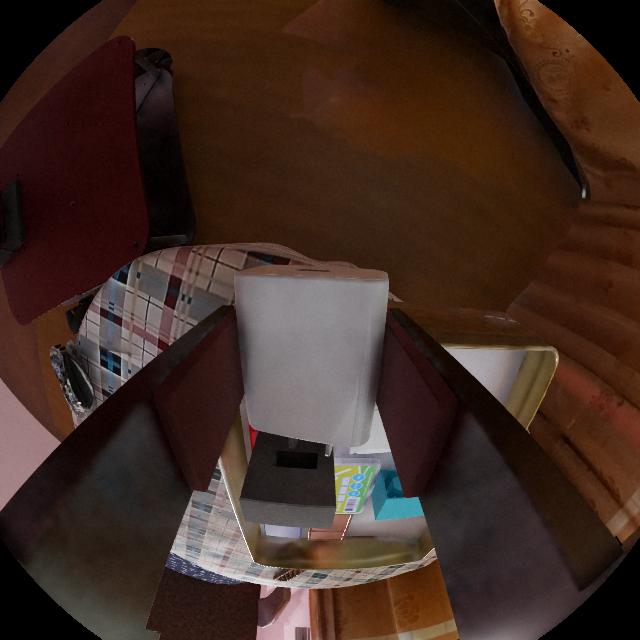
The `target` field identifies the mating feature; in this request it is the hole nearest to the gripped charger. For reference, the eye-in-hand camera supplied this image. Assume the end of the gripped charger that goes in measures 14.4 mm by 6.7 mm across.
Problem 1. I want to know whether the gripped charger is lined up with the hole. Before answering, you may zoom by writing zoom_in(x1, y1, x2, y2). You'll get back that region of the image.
zoom_in(200, 310, 380, 490)
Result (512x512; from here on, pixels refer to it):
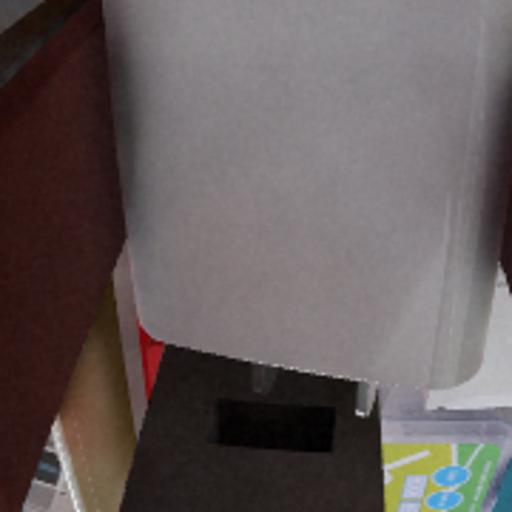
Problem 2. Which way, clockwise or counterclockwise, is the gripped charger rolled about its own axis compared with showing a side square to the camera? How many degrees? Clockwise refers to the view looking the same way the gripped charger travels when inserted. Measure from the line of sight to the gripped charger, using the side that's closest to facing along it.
clockwise, 16°
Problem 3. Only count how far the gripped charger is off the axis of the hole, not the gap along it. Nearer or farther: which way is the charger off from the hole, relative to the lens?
Farther
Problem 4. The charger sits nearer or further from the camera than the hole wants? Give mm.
Further, 2 mm.
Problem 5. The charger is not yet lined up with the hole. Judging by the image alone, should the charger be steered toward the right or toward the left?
Toward the left
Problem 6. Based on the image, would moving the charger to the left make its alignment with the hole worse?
No
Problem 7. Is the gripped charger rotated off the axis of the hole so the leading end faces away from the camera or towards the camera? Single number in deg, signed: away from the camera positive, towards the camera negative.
-1
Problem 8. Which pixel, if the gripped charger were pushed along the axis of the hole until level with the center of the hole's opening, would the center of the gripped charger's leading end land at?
(314, 415)
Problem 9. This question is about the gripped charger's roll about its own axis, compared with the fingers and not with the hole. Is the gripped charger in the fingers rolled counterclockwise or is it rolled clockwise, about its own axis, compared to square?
clockwise
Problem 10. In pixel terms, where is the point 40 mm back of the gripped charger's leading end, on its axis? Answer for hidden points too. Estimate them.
(317, 102)
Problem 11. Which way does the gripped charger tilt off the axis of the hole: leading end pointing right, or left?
right
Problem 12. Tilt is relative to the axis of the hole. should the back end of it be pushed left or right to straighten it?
right
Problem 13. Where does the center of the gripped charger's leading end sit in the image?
(315, 398)
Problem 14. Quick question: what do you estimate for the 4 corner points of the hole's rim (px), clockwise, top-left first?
(213, 397), (336, 407), (336, 453), (205, 443)
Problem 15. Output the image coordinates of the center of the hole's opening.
(272, 425)
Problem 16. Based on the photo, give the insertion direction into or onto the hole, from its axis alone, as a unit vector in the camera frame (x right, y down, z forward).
[-0.07, 0.94, 0.32]
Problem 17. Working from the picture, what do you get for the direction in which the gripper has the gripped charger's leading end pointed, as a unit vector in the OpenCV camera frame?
[-0.02, 0.95, 0.31]
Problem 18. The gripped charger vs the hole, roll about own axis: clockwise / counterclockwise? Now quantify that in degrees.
clockwise, 15°
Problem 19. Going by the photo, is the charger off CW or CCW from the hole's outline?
It's off 15° CW.
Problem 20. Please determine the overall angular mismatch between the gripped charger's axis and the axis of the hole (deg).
3°
